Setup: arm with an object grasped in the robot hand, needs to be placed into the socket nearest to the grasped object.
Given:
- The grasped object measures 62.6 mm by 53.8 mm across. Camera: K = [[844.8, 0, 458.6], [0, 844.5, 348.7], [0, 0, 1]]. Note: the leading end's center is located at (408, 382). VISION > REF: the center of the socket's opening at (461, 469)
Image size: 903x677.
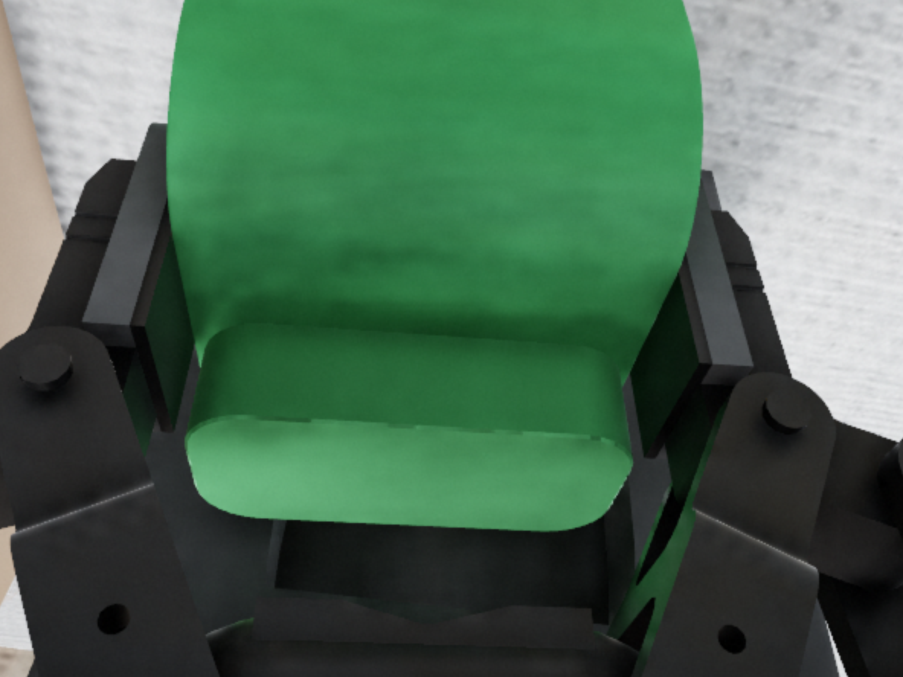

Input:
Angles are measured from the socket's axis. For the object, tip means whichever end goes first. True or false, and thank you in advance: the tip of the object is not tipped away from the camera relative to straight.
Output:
False

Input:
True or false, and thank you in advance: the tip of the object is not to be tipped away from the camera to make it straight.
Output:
True

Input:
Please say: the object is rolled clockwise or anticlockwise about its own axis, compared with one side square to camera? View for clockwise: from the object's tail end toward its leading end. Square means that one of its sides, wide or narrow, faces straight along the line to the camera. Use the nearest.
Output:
Anticlockwise

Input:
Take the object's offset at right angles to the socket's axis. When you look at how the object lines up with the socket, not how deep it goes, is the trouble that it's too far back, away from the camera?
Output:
Yes

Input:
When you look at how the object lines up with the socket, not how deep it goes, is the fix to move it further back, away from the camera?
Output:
No

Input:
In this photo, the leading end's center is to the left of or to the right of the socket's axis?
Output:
Left

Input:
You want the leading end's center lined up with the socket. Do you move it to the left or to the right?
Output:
Right

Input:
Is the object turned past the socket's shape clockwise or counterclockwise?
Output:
counterclockwise

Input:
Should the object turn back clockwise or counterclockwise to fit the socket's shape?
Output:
clockwise
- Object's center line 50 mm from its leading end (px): (437, 156)
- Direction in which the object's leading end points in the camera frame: [-0.12, 0.60, 0.79]
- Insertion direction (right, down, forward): [-0.13, 0.67, 0.73]
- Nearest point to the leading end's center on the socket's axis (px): (473, 412)
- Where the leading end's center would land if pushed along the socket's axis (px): (401, 440)
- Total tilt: 5 degrees
